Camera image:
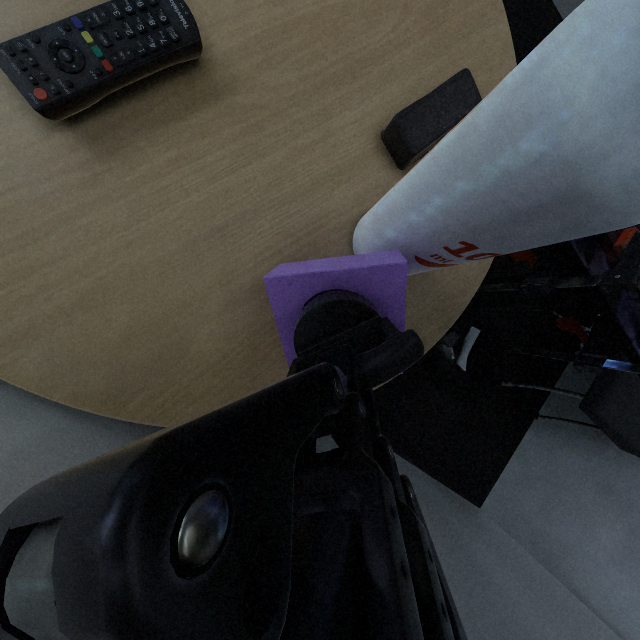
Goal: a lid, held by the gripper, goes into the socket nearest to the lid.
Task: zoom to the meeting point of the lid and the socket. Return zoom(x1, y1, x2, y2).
zoom(280, 230, 440, 390)
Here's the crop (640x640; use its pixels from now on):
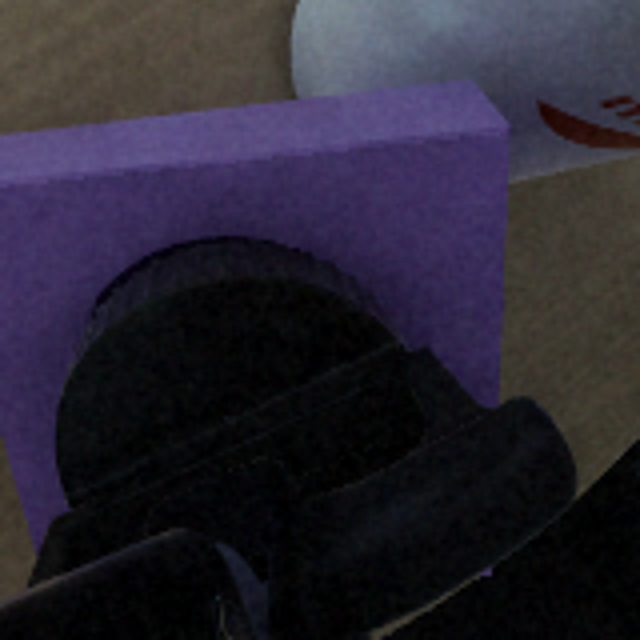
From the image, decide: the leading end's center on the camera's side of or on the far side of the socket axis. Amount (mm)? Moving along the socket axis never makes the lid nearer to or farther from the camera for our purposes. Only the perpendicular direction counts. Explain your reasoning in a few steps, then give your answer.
Leading end at (237, 402), socket at (232, 395)
Gap along the axis ≈ 5.8 mm
Pushed straight in, it lands at (240, 387)
Its miss has a component of 8.9 px towards the camera
Scale that way ≈ 4.12 px/mm
Offset = 8.9 / 4.12 = 2.2 mm
Final answer: Camera's side, 2.2 mm
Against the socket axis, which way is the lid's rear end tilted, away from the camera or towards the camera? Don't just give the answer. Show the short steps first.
If it were straight, the lid would be seen about 32° from end-on
It's seen about 28° from end-on
Its rear end leans 32 - 28 = 4° towards the camera, so its leading end points away from the camera
Final answer: Towards
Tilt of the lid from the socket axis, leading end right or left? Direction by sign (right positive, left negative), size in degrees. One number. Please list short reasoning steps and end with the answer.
Leading end at (237, 402)
20 mm back along its center line: (241, 455)
If it were straight, that would be at (228, 460)
The difference has a component of 12.1 px right
At about 5.6 px/mm, that's 12.1 / 5.6 = 2.2 mm
Its rear end leans asin(2.2 / 20) = 6° that way, so its leading end points left
Final answer: -6
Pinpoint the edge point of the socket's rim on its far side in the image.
(211, 523)
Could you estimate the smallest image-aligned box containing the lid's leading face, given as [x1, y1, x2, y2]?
[69, 238, 409, 540]
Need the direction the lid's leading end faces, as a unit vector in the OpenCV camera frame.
[0.05, -0.43, 0.90]
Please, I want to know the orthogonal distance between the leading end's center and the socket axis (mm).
2.5 mm
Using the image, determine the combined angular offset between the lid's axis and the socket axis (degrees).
8°
